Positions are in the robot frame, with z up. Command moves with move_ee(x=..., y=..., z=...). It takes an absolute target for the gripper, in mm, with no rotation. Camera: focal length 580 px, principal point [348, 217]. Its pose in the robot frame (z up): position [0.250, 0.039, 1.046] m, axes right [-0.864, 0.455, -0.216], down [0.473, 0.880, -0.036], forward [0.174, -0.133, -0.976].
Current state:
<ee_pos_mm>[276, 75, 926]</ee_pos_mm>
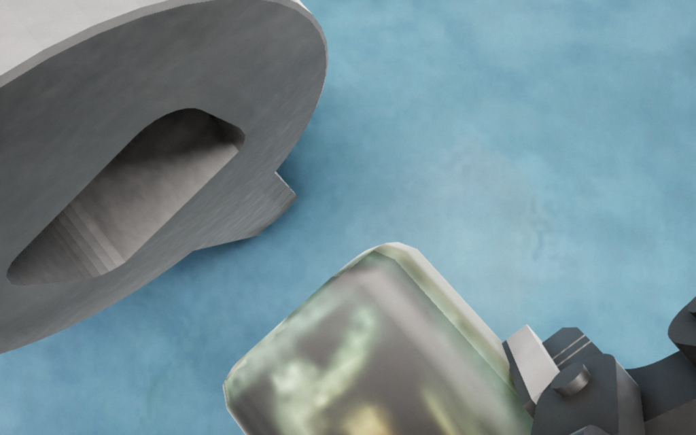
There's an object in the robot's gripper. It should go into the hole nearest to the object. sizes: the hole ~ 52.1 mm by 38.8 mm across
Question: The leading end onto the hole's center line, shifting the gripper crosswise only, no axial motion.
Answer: move_ee(x=290, y=79, z=929)
